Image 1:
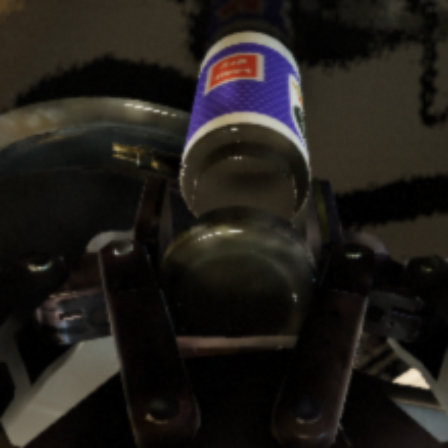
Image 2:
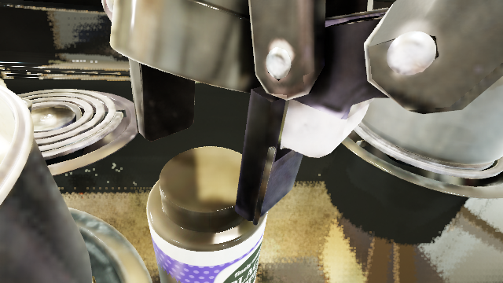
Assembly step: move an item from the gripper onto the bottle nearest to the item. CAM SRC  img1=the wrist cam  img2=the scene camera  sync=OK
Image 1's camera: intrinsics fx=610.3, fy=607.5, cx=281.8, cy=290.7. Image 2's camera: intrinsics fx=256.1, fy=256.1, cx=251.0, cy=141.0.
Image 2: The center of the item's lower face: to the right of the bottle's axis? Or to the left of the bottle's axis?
left
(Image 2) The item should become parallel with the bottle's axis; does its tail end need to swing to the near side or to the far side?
near side
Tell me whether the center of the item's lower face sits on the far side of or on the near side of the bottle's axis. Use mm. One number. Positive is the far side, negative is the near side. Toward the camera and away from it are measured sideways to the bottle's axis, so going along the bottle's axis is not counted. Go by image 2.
-1
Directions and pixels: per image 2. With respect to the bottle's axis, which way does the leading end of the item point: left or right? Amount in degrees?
left, 13 degrees
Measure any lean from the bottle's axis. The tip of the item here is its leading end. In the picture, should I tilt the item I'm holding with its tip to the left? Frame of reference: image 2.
No
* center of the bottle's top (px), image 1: [244, 202]
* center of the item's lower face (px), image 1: [239, 279]
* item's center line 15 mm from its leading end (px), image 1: [237, 301]
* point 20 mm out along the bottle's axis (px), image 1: [243, 237]
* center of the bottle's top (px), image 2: [209, 173]
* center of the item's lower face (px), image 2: [203, 68]
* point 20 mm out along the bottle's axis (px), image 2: [210, 124]
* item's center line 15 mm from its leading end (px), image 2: [216, 8]
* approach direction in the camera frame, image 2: [-0.09, 0.83, 0.55]
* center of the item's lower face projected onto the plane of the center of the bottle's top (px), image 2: [204, 175]
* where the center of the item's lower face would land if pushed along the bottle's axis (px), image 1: [242, 207]
